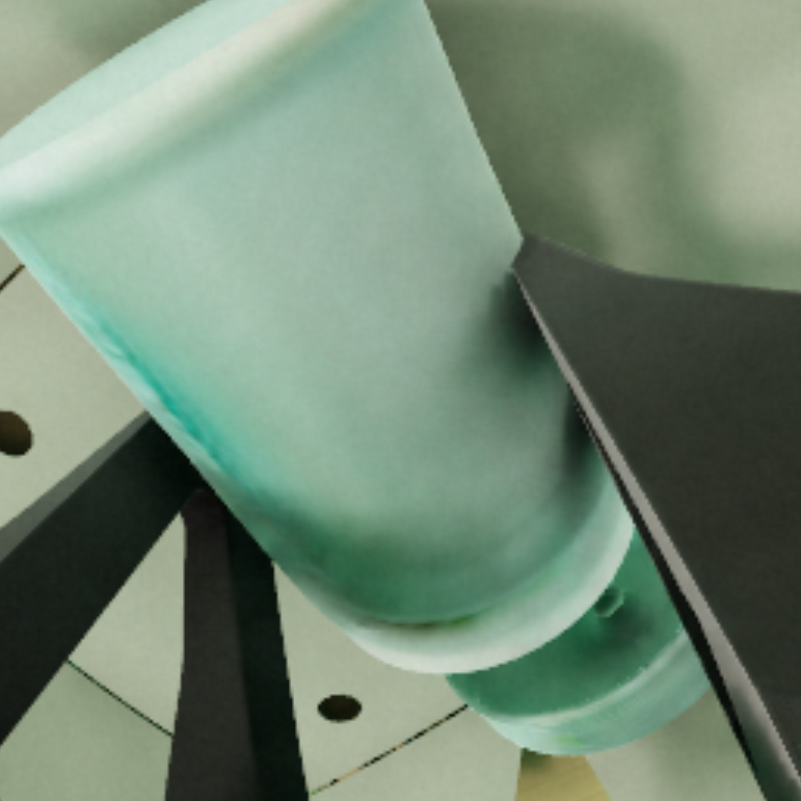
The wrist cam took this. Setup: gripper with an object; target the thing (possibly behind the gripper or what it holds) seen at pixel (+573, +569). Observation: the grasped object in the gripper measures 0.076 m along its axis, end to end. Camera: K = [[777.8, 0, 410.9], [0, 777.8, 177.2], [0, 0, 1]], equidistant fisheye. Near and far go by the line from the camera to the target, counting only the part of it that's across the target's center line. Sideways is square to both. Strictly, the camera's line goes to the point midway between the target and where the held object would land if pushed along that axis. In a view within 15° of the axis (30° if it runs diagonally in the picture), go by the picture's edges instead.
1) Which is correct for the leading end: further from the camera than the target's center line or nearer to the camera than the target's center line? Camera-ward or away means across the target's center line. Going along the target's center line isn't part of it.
further
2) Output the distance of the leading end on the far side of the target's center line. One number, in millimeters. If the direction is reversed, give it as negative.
3.7
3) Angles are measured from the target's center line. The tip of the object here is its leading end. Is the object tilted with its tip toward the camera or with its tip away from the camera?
It's tilted 14° with its tip away from the camera.
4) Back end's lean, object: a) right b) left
a
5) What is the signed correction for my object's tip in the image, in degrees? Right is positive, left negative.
8°
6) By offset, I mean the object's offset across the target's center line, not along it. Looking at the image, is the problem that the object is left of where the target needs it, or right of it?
It's left of it.
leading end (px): [474, 527]
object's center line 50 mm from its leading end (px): [295, 253]
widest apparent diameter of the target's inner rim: 325 px
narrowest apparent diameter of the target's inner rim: 206 px
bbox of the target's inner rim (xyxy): [444, 443, 721, 712]
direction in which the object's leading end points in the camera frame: [0.43, 0.82, 0.38]
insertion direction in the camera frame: [0.63, 0.75, 0.19]
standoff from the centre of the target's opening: 15.5 mm
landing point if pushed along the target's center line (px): [536, 584]
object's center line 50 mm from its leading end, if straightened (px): [225, 273]
